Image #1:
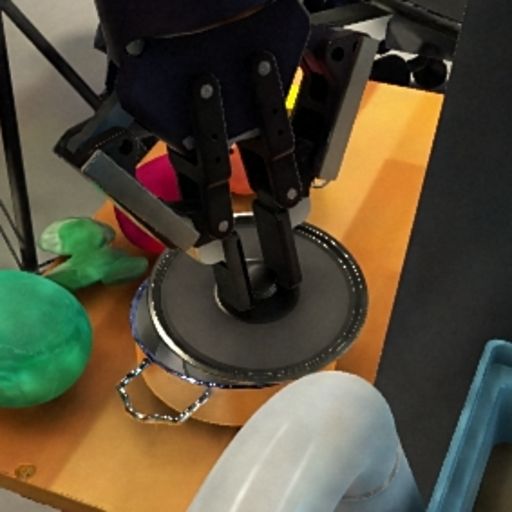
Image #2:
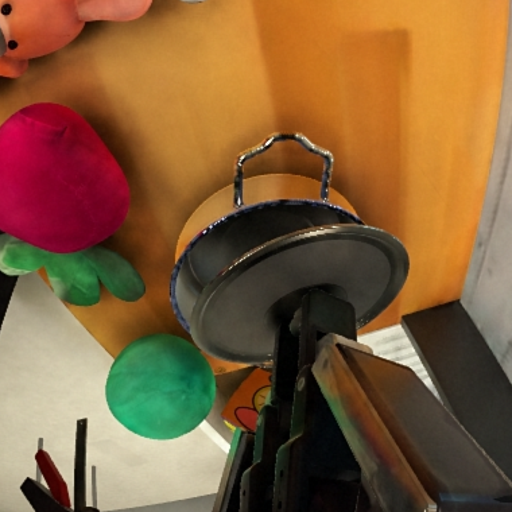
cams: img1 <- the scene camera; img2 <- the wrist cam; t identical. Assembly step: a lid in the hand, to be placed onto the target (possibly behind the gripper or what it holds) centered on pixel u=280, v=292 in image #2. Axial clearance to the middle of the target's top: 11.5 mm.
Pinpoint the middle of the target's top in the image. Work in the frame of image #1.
(237, 312)

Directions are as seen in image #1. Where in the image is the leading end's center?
(256, 295)

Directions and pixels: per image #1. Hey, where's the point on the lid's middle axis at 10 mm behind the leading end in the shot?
(257, 281)

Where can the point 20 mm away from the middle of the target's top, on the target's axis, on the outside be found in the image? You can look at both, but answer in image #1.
(238, 278)

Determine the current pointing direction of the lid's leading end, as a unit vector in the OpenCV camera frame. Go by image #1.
[0.04, 0.59, 0.81]

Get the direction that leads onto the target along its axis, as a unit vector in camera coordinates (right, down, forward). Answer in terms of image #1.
[0.03, 0.73, 0.68]

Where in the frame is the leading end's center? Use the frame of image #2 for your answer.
(303, 304)

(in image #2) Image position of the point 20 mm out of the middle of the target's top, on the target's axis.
(289, 326)

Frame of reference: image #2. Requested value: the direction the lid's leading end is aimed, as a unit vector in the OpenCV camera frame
[-0.33, -0.82, 0.46]

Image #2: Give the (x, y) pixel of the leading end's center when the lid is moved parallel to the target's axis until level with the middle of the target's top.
(297, 285)

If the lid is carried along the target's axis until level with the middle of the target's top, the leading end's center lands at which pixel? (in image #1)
(255, 314)

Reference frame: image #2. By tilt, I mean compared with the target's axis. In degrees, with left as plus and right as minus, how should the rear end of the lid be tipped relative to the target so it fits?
+4°

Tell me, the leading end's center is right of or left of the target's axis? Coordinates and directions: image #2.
right

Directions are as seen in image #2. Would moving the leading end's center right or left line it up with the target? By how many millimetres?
8 mm left

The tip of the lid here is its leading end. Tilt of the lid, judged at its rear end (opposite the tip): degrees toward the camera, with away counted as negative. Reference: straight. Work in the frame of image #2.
-10°

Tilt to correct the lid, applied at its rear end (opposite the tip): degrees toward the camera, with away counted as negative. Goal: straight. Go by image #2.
10°
